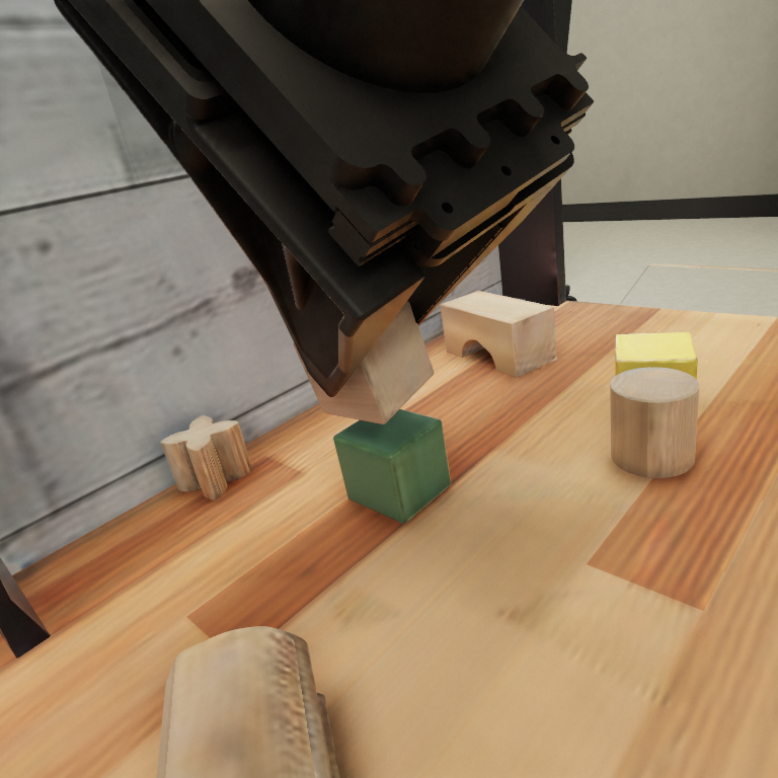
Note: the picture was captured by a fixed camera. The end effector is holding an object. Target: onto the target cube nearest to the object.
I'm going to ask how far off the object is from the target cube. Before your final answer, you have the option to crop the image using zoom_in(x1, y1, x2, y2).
zoom_in(290, 310, 470, 490)
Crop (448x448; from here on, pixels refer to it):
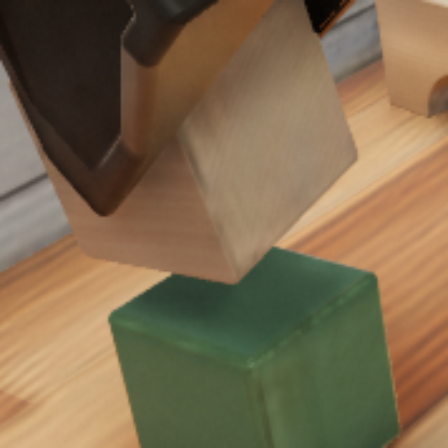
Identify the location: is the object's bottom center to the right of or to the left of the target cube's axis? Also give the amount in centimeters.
0.0 cm
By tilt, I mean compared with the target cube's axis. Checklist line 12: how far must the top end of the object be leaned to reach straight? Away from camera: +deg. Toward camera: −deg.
5°
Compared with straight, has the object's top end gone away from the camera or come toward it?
Toward
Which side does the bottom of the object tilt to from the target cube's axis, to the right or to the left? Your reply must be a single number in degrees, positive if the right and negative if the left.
8
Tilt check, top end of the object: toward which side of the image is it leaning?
Left
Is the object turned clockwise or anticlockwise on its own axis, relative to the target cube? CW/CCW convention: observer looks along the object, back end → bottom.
anticlockwise
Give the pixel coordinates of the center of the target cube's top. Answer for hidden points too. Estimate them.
x=240, y=291
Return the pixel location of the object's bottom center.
x=222, y=210
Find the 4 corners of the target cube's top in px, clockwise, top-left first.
x=101, y=313, x=234, y=230, x=381, y=269, x=248, y=364
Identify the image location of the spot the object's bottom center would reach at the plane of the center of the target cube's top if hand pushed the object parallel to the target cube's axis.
x=238, y=291
